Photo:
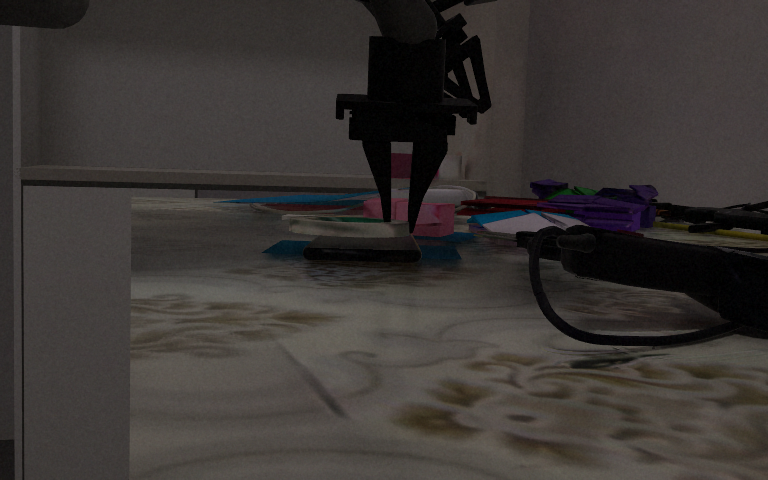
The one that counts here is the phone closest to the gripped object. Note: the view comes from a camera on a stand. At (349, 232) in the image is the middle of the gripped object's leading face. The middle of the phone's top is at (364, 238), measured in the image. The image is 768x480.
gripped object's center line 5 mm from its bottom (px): (349, 225)
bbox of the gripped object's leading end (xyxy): [289, 227, 409, 237]
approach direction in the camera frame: [-0.04, 1.00, 0.09]
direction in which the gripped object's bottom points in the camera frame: [-0.04, 1.00, 0.08]
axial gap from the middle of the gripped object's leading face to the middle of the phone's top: 6.2 mm
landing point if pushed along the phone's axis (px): (349, 240)
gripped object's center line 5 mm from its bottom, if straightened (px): (349, 225)

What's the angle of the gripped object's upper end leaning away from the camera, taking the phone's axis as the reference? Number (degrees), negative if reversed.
1

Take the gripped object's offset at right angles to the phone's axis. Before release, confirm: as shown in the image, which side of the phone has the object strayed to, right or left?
Left

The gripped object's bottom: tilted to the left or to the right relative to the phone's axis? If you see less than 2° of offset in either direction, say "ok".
ok
